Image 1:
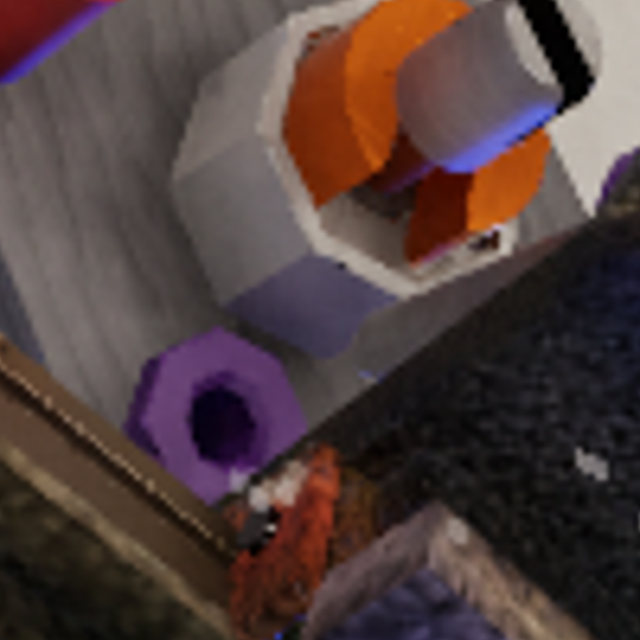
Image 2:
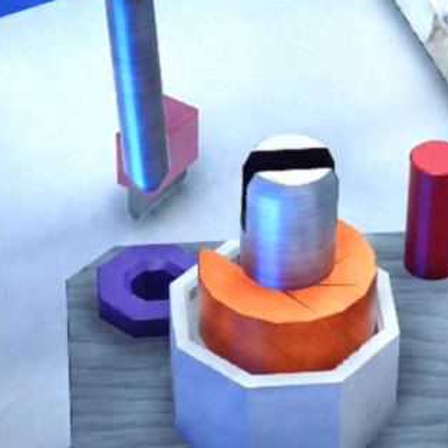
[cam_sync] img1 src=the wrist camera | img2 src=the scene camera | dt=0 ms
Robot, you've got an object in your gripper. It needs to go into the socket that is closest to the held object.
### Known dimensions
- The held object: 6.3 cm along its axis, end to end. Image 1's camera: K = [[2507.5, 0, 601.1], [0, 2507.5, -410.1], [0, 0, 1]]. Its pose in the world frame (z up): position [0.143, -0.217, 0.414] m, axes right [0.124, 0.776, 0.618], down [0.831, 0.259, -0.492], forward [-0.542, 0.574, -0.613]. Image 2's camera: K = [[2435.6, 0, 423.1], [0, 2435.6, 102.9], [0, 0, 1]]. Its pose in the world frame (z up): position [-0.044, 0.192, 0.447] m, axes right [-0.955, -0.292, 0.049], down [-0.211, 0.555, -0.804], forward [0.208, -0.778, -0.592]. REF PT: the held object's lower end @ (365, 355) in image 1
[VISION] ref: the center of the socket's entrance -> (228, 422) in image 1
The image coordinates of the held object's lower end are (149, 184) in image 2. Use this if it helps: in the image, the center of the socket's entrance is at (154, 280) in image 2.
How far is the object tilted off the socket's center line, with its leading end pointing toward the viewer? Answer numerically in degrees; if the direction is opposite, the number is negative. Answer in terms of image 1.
1

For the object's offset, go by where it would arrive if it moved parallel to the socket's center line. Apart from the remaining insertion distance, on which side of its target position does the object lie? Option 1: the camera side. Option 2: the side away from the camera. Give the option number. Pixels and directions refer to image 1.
2

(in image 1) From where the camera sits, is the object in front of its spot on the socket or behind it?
behind
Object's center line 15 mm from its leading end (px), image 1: (462, 315)
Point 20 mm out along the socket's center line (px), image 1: (338, 361)
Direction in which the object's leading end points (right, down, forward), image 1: [-0.66, 0.43, 0.62]
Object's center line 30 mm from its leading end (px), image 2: (131, 25)
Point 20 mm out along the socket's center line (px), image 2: (152, 180)
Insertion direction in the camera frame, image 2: [-0.05, 0.80, 0.59]
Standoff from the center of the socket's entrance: 21.1 mm
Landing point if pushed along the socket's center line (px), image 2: (151, 290)
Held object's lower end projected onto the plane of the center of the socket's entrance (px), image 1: (248, 419)

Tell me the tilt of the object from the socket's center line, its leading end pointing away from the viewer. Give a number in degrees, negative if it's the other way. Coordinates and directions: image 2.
1

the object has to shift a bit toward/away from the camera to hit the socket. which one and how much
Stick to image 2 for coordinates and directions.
away, 2.4 mm
